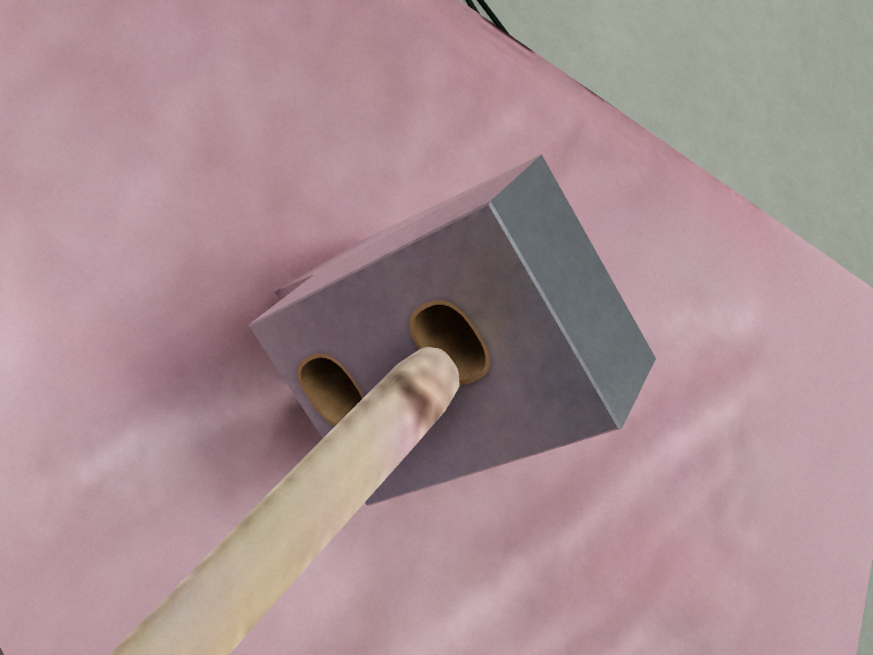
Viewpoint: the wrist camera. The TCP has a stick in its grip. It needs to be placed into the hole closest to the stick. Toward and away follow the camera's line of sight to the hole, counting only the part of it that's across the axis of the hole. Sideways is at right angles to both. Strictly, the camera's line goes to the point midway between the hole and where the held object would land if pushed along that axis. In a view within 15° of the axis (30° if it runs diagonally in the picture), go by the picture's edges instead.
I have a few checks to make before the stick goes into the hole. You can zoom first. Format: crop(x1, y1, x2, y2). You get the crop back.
crop(270, 290, 570, 590)
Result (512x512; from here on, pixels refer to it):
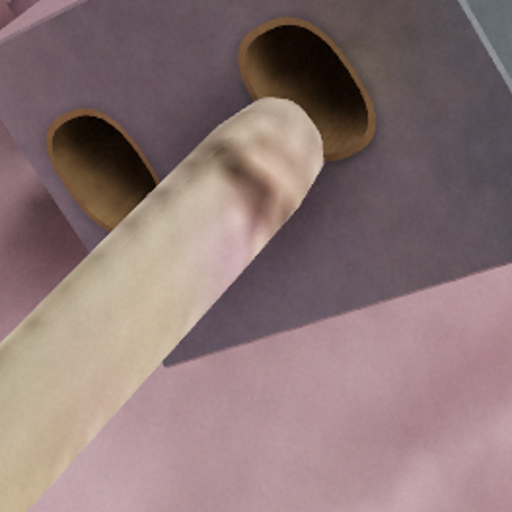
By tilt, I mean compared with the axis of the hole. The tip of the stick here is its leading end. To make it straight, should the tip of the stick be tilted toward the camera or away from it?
The tip should be tilted 15° away from the camera.
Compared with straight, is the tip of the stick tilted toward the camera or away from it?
The tip is tilted 15° toward the camera.
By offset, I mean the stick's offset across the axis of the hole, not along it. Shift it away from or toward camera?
Toward
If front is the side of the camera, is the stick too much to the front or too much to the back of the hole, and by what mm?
Too much to the back, 3.4 mm.
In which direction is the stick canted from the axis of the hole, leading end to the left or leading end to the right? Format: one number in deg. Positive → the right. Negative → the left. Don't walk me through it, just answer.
2
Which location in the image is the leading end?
[297, 124]
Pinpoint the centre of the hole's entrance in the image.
[306, 90]
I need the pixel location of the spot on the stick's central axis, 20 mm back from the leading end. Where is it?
[208, 219]
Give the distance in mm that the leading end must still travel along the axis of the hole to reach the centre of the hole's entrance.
2.4 mm
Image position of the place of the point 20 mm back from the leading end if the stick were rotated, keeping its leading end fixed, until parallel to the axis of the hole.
[230, 201]
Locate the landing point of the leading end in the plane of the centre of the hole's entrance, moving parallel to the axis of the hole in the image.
[305, 116]
